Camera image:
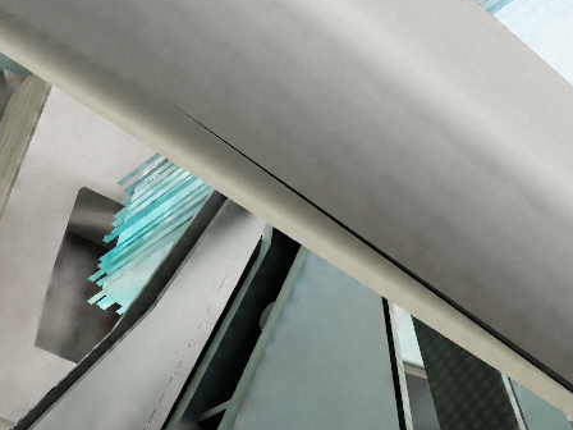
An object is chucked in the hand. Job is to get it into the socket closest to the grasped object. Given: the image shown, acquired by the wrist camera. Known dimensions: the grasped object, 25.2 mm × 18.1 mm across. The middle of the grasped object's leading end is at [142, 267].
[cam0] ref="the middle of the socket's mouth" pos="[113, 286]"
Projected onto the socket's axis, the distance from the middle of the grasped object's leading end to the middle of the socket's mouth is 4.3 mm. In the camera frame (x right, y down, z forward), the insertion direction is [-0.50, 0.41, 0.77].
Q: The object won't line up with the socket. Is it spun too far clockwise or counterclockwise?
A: It's spun 5.4° too far clockwise.

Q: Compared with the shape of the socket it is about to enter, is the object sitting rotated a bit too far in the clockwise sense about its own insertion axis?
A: Yes

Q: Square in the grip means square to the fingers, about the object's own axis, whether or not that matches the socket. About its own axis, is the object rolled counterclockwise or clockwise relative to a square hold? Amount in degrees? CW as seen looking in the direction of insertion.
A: 1.4° clockwise

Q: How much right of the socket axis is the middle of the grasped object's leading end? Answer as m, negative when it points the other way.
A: 0.0030

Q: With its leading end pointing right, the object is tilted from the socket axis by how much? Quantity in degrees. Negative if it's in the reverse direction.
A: -10.9

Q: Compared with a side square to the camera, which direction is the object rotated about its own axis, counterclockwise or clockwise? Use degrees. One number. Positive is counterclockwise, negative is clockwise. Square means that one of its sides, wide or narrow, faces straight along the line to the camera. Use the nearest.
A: 29.6

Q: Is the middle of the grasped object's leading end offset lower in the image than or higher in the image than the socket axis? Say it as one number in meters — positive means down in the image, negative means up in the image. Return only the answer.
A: -0.0024

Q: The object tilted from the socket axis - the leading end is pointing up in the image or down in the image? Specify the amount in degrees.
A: 9.3° down

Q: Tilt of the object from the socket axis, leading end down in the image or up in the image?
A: Down
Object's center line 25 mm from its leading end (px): [243, 197]
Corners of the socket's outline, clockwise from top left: [81, 184], [191, 236], [147, 393], [25, 343]
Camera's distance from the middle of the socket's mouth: 18.9 cm
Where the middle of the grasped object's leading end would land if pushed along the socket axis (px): [131, 275]
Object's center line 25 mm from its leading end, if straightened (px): [217, 215]
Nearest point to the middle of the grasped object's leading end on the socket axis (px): [124, 278]
